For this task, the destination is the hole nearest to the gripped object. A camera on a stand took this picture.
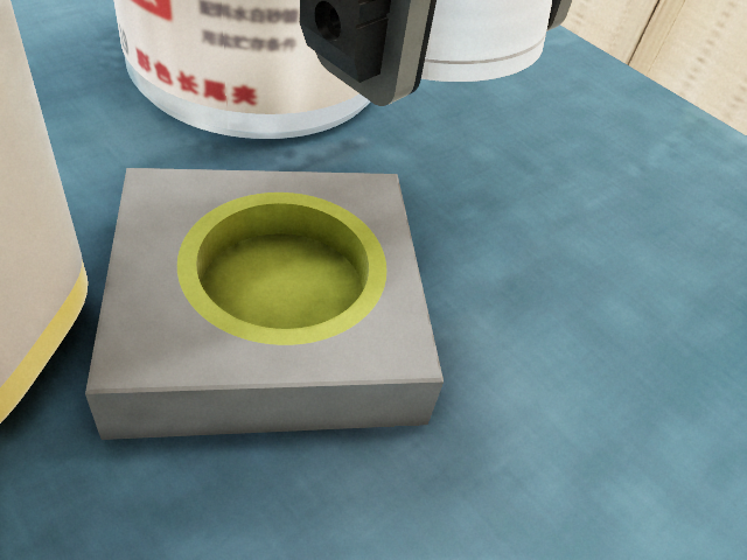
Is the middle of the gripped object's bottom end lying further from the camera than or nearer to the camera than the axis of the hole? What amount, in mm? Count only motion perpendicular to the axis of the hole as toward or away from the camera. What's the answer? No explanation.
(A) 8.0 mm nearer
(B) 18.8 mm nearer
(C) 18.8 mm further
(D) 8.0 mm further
C
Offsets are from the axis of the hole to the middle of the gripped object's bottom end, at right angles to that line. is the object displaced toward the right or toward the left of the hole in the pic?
toward the right
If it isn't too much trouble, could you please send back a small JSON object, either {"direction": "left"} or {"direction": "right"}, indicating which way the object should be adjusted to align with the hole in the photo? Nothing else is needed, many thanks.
{"direction": "left"}
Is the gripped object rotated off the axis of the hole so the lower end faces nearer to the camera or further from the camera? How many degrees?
Nearer, 5 deg
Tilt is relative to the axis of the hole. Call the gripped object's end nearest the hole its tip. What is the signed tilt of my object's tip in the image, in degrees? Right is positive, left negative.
6°
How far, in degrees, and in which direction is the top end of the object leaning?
6° to the left
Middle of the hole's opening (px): x=284, y=261
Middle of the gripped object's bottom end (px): x=442, y=36
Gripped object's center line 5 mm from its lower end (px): x=445, y=12
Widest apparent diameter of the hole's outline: 173 px
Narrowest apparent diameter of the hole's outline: 125 px
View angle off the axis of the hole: 43 deg
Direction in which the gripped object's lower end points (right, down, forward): [-0.03, 0.74, 0.68]
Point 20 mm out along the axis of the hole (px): x=287, y=199
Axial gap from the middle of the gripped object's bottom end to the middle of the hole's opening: 53.6 mm
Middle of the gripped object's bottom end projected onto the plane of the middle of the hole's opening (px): x=401, y=224
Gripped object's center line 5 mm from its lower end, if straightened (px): x=447, y=13
